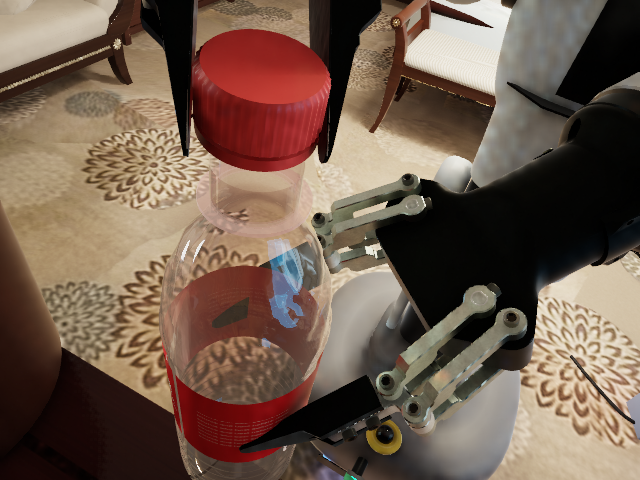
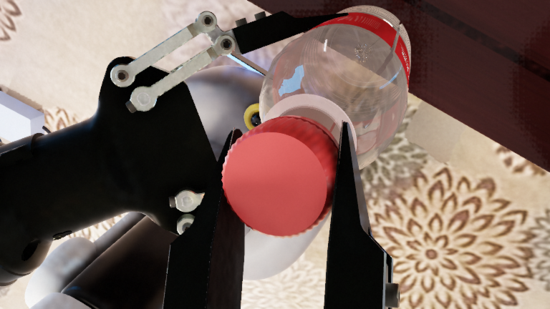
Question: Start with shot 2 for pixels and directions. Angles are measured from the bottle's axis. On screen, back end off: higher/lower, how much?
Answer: Higher, 8°

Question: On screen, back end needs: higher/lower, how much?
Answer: Lower, 8°

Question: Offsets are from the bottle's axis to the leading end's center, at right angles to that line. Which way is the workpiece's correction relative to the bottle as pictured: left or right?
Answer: Left

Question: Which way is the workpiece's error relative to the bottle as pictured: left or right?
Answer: Right

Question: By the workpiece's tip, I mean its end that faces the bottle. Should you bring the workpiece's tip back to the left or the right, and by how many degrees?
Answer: The left, 2°

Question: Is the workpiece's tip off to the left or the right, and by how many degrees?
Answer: The right, 2°
